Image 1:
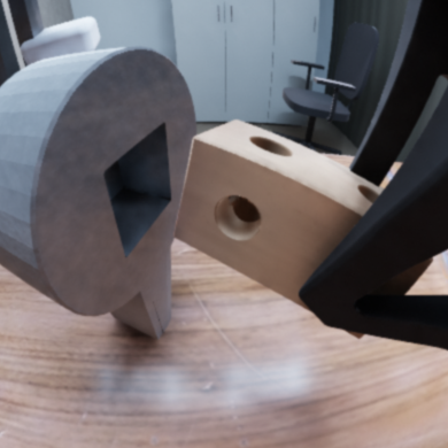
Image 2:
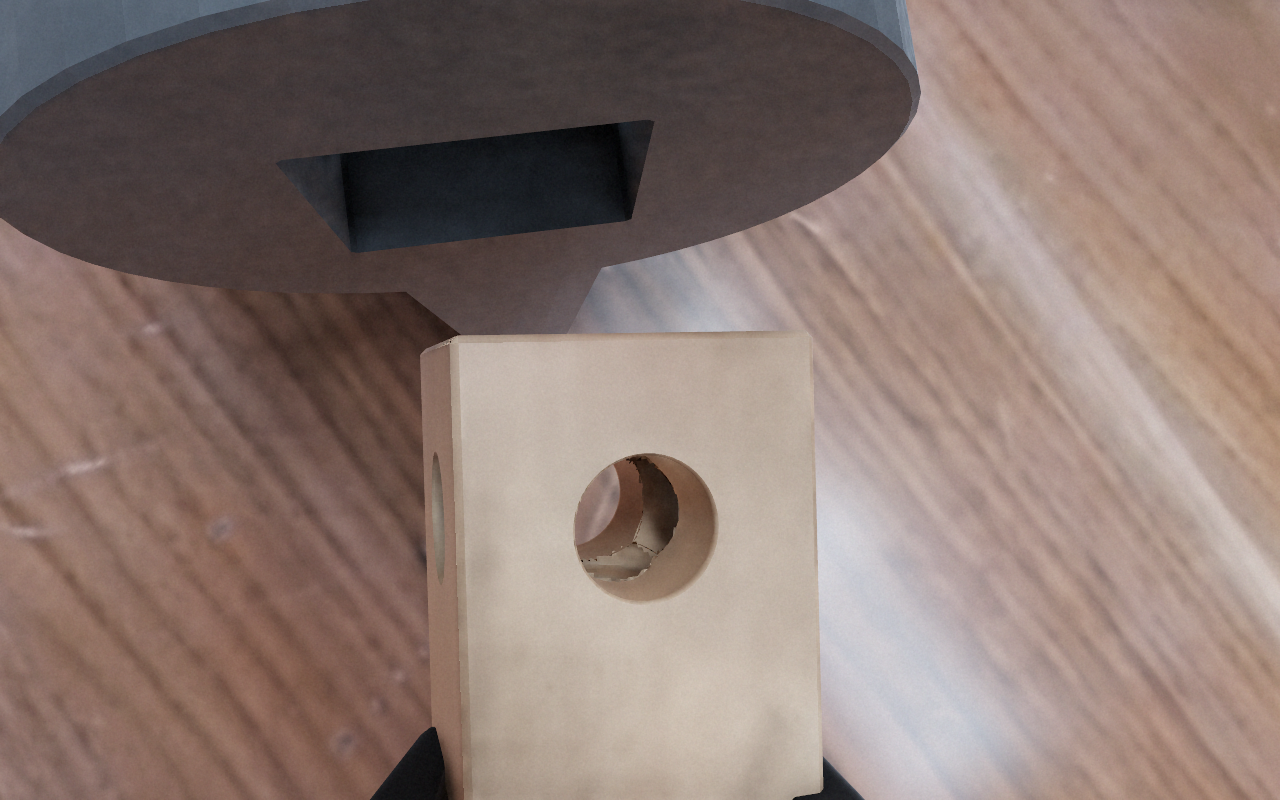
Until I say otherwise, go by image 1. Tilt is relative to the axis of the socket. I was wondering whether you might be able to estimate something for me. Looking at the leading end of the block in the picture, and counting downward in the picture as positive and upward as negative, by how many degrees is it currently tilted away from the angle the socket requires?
-9°
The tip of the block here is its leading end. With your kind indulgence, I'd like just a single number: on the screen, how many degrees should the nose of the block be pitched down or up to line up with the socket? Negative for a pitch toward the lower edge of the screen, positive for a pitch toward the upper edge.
-9°
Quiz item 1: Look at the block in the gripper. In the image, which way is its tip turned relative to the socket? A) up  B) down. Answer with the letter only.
A
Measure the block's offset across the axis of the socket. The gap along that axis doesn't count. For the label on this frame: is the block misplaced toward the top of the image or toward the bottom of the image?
Top
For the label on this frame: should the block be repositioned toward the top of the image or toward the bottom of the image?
Bottom
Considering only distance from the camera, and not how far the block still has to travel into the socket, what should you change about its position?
Move it closer to the camera
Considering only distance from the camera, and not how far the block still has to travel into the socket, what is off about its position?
It is too far from the camera
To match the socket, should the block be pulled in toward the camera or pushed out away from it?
Pulled in
